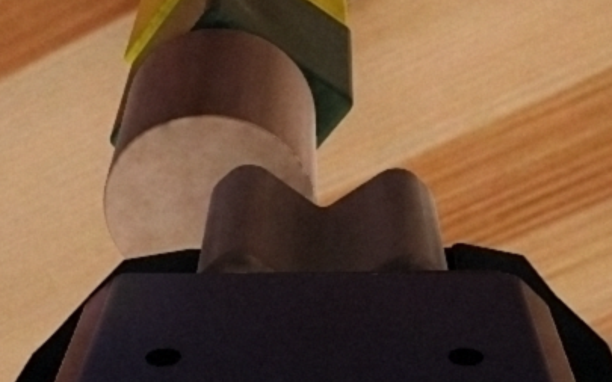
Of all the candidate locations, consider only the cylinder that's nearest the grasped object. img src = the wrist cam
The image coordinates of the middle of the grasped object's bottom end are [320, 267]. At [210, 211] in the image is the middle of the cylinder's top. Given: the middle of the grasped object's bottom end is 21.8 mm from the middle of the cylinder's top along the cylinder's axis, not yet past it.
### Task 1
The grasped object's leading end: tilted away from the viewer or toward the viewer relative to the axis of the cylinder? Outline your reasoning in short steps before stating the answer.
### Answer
Leading end at [320, 267]
10 mm back along its center line: [321, 306]
If it were straight, that would be at [320, 315]
The difference has a component of 9.0 px toward the viewer
At about 7.44 px/mm, that's 9.0 / 7.44 = 1.2 mm
Its tail end leans asin(1.2 / 10) = 7° that way, so its leading end points away from the viewer
So: Away

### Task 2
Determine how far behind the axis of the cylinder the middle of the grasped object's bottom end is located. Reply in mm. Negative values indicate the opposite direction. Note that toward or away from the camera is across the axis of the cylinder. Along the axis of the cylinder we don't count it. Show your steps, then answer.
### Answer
Leading end at [320, 267], cylinder at [210, 211]
Gap along the axis ≈ 21.8 mm
Pushed straight on, it lands at [321, 177]
Its miss has a component of 42.6 px toward the viewer
Scale that way ≈ 6.58 px/mm
Offset = 42.6 / 6.58 = 6.5 mm
So: -6.5
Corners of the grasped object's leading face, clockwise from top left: [210, 162], [436, 168], [424, 365], [211, 360]
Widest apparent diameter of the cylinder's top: 216 px
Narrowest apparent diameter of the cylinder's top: 183 px
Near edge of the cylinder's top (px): [215, 114]
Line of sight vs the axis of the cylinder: 31°
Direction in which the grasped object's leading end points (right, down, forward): [-0.02, -0.41, 0.91]
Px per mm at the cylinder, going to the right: 7.6
